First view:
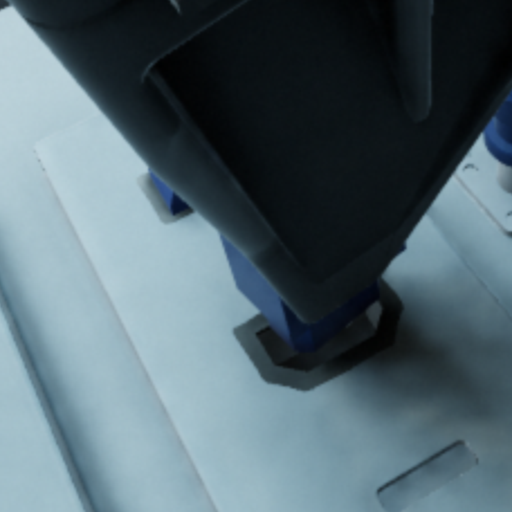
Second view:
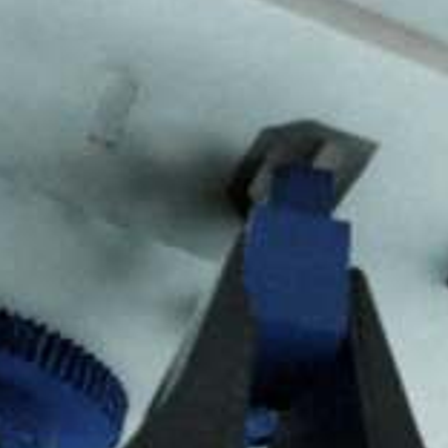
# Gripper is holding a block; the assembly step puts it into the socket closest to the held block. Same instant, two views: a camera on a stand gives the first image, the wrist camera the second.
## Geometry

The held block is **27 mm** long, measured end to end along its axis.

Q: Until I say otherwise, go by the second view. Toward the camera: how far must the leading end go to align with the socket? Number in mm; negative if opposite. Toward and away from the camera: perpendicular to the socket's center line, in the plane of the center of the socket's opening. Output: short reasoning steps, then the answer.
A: The second view: leading end at (292, 205), socket at (293, 181)
The first view: leading end at (330, 308), socket at (324, 328)
Let g be the gap along the axis, d the offset away from the second view's camera, and s the offset to the right in the second view
s ≈ 0.3 mm
In the second view it looks 3.5 mm out along the axis: 0.72 g + 0.69 d = 3.5
In the first view it looks 1.3 mm across the axis (right is positive): 0.78 d - 0.62 s = 1.3
Solving: g = 3.0 mm, d = 1.9 mm
Final answer: 1.9
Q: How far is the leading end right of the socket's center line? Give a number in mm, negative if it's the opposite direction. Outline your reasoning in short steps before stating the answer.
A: Leading end at (292, 205), socket at (293, 181)
Gap along the axis ≈ 2.9 mm
Pushed straight in, it lands at (294, 190)
Its miss has a component of 2.0 px right
Scale that way ≈ 7.12 px/mm
Offset = 2.0 / 7.12 = 0.3 mm
Final answer: 0.3
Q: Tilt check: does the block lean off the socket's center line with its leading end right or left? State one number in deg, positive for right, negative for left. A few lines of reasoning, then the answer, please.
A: Leading end at (292, 205)
20 mm back along its center line: (278, 323)
If it were straight, that would be at (277, 324)
The difference has a component of 0.8 px right
At about 8.27 px/mm, that's 0.8 / 8.27 = 0.1 mm
Its rear end leans asin(0.1 / 20) = 0° that way
Final answer: 0
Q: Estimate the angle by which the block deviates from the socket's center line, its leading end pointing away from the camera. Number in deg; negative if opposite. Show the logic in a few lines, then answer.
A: If it were straight, the block would be seen about 48° from end-on
It's seen about 48° from end-on
Its rear end leans 48 - 48 = 0°
Final answer: 0
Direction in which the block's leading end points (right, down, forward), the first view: [0.11, 0.62, 0.78]
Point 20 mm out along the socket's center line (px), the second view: (278, 296)
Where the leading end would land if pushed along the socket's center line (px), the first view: (332, 318)
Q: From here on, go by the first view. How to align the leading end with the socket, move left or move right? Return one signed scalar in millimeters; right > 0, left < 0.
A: -1.3
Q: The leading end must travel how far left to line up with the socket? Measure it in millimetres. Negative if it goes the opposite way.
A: 1.3
